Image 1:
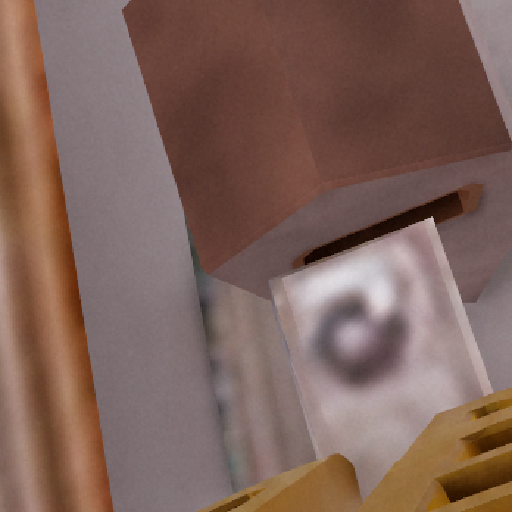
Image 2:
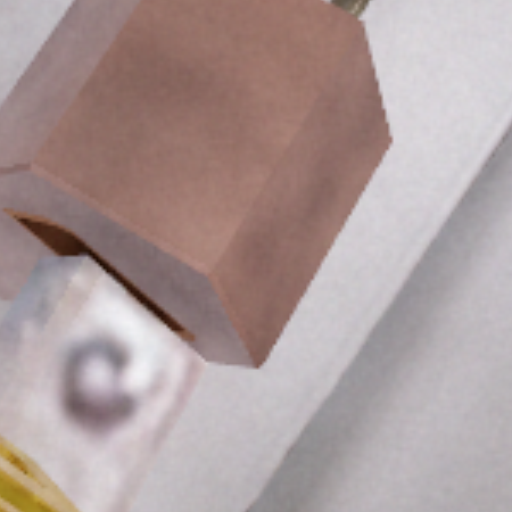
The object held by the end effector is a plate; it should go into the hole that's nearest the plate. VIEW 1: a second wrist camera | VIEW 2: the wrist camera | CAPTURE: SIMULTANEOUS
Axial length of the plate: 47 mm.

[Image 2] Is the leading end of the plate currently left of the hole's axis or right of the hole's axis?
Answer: Right
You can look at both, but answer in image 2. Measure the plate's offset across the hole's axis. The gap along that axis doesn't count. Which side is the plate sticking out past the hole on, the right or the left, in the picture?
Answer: right
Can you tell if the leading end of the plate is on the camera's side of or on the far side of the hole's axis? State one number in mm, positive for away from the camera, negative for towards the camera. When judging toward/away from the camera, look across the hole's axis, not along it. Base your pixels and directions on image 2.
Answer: -10.7
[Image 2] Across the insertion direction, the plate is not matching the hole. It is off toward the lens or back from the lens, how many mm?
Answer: Toward the lens, 10.7 mm.
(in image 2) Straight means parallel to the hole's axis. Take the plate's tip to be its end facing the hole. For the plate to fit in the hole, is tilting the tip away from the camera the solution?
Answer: No
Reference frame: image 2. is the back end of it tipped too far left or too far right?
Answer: right
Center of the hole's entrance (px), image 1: [383, 233]
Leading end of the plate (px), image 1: [345, 254]
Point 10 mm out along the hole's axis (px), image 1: [417, 332]
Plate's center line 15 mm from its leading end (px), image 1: [398, 420]
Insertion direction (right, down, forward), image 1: [-0.33, -0.92, 0.20]
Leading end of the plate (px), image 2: [133, 303]
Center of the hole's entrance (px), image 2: [101, 275]
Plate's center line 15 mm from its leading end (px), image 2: [45, 458]
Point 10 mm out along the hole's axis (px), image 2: [44, 363]
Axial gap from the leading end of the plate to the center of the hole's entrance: 3.9 mm
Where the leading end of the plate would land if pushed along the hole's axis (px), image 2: [157, 265]
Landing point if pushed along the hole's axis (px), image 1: [331, 212]
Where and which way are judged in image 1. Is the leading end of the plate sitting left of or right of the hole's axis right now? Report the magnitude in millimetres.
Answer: Left, 3.7 mm
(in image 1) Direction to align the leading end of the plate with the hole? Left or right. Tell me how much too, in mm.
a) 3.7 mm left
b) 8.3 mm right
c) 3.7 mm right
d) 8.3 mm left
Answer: c
